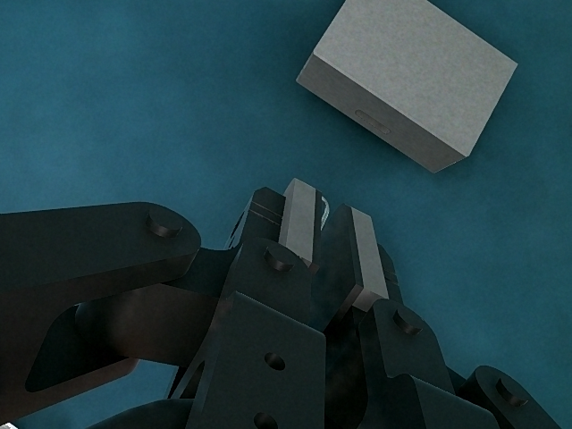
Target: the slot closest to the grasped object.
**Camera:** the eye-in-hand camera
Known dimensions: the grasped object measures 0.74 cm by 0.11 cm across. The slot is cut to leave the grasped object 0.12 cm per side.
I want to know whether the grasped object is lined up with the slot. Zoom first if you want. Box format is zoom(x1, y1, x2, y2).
zoom(270, 60, 420, 210)
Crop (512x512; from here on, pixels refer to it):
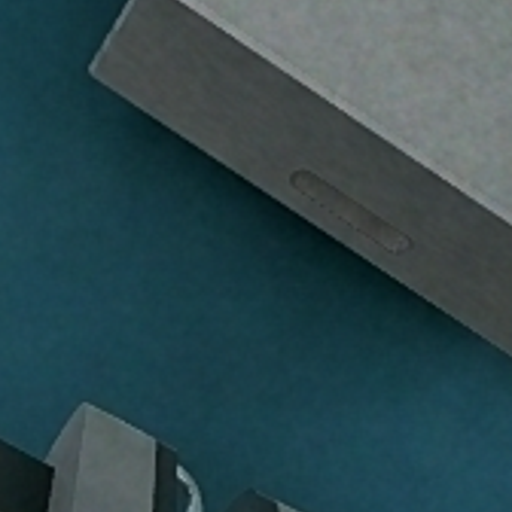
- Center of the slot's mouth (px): (351, 212)
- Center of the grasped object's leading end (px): (172, 461)
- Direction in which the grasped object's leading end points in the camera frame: [0.39, -0.82, 0.42]
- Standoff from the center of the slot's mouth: 24.6 mm
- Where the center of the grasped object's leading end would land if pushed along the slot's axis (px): (331, 197)
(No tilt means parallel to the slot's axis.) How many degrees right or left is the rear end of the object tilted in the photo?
5.9° right.
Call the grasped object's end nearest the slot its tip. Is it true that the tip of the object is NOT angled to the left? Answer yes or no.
no
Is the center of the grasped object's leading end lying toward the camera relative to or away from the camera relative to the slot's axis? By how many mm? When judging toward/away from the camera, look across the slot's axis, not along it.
Toward, 0.5 mm
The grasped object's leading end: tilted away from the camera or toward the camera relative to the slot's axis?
Away
